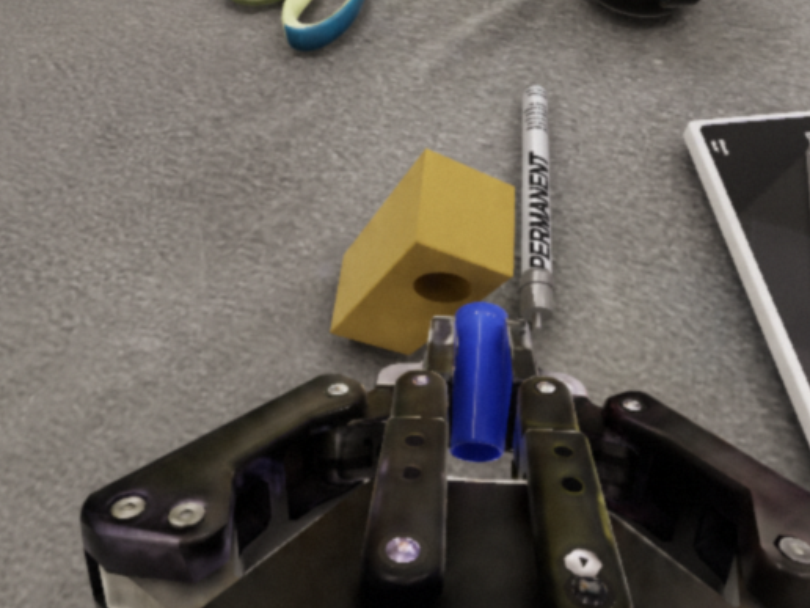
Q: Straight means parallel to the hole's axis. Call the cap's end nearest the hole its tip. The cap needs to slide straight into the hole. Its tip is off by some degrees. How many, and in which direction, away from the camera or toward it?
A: 6.3 degrees, away from the camera.
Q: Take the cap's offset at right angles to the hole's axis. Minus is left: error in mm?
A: 13.0 mm
